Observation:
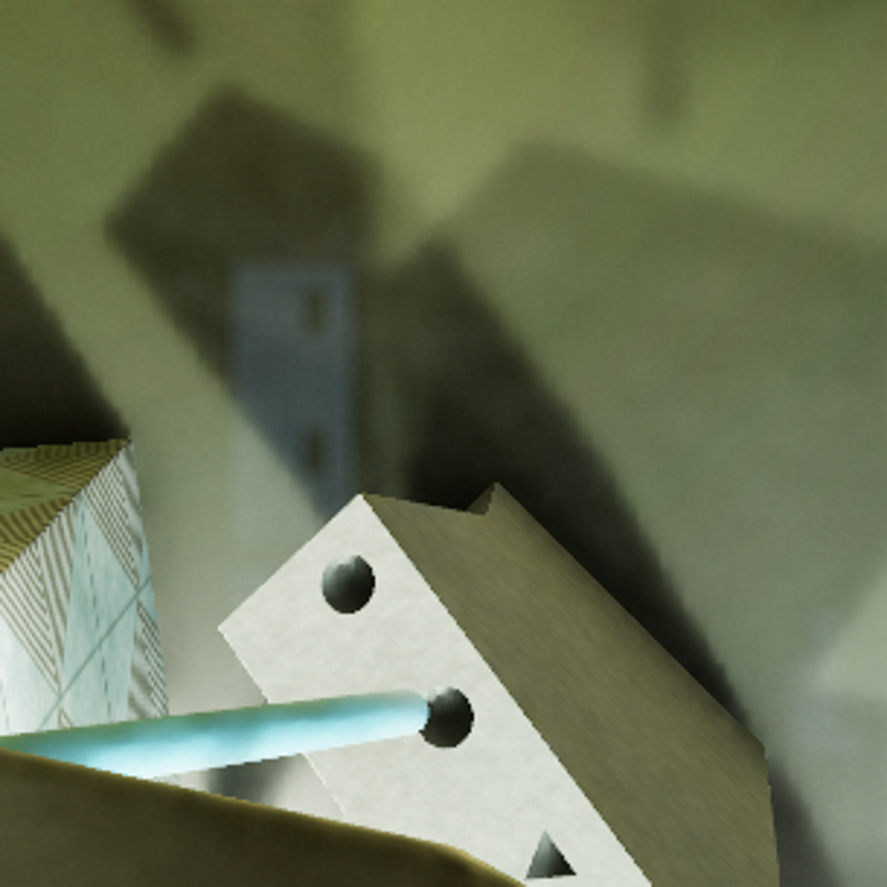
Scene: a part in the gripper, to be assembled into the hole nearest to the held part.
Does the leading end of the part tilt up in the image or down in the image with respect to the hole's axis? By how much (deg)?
4° up
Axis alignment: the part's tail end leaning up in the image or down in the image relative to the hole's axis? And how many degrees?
4° down
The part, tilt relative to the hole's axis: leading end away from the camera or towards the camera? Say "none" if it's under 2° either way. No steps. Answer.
Away
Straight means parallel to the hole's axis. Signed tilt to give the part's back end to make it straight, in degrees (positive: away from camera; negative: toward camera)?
+4°
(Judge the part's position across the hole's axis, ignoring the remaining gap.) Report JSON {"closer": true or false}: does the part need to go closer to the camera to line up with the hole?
{"closer": false}
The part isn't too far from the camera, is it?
No, it isn't.
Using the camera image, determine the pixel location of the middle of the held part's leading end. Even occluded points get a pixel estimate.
(409, 711)
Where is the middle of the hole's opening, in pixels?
(444, 717)
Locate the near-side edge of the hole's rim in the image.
(474, 717)
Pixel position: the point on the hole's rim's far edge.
(415, 716)
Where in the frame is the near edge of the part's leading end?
(431, 711)
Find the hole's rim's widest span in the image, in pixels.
63
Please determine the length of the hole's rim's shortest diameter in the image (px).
58
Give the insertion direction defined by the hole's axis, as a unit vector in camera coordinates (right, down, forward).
[0.64, 0.04, 0.77]
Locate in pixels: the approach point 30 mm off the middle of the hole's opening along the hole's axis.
(349, 716)
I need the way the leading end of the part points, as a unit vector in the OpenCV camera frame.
[0.58, -0.02, 0.81]
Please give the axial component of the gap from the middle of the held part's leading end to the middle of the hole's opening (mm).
15.8
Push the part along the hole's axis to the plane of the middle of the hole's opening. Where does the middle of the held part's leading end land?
(457, 712)
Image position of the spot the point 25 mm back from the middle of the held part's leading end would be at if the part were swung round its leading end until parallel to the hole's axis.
(324, 710)
